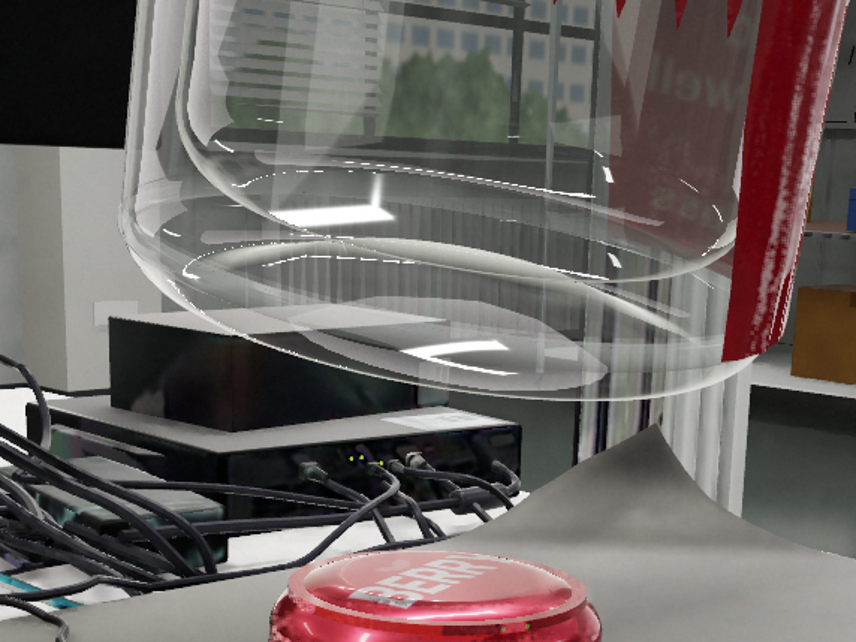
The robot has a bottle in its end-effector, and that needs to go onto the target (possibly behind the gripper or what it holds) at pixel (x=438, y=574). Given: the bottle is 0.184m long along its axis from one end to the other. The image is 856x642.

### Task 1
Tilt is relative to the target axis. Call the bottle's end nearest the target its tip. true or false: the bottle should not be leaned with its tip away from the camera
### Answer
true
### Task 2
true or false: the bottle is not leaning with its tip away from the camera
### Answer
false
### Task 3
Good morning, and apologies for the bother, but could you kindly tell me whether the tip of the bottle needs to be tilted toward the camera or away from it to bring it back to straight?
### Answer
Toward
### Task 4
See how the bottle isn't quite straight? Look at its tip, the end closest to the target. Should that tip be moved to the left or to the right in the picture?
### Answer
Right
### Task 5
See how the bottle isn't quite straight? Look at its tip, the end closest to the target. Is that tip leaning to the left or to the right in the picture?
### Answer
Left
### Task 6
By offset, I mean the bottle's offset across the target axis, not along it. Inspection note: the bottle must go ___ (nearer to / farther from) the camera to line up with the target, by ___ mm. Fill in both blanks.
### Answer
Nearer to, 5.0 mm
